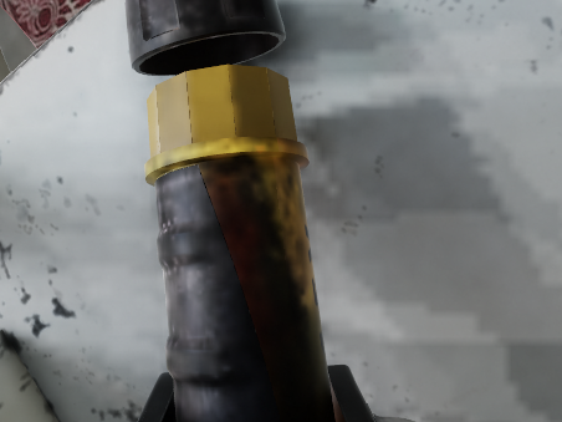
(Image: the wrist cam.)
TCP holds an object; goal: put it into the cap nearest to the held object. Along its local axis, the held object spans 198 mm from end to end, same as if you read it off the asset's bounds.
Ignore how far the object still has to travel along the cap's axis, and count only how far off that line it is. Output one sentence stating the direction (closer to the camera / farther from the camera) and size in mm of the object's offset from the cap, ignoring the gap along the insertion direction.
The object is 5.5 mm closer to the camera.
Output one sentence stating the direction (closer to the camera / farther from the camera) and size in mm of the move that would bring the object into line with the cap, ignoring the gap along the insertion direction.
Move it 5.5 mm farther from the camera.
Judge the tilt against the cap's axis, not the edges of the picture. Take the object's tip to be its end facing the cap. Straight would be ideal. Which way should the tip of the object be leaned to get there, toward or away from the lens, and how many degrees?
Toward the lens, 14.1°
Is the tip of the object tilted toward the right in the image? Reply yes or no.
yes
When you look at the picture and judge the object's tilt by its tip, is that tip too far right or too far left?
The tip is too far right.
